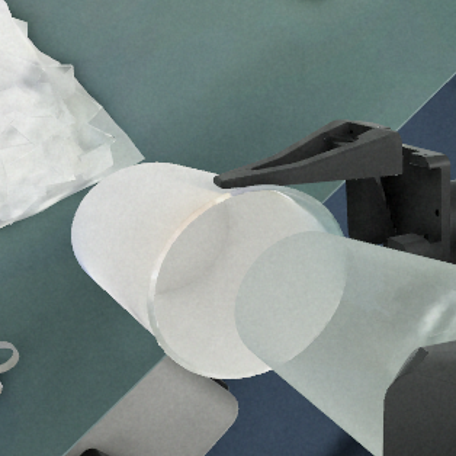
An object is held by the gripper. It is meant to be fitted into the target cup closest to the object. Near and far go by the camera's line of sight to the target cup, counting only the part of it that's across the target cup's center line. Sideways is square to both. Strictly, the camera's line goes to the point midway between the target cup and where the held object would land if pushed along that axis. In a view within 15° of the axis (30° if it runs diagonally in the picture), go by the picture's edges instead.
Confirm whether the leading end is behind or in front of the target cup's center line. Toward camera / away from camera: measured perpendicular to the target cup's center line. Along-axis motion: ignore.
in front

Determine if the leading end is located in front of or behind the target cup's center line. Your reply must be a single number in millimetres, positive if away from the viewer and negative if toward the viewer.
-9

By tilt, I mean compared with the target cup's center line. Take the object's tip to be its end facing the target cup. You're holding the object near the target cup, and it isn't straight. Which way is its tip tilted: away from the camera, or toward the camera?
toward

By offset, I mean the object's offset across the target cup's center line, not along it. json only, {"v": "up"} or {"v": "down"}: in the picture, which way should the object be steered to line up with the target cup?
{"v": "down"}

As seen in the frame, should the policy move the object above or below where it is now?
Below
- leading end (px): (302, 296)
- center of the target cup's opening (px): (262, 281)
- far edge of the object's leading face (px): (347, 319)
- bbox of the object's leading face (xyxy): [234, 230, 359, 361]
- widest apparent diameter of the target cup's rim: 206 px
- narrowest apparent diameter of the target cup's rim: 165 px
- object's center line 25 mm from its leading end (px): (341, 315)
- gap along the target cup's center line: 43 mm
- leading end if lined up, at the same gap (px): (316, 310)
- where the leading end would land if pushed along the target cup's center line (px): (248, 268)
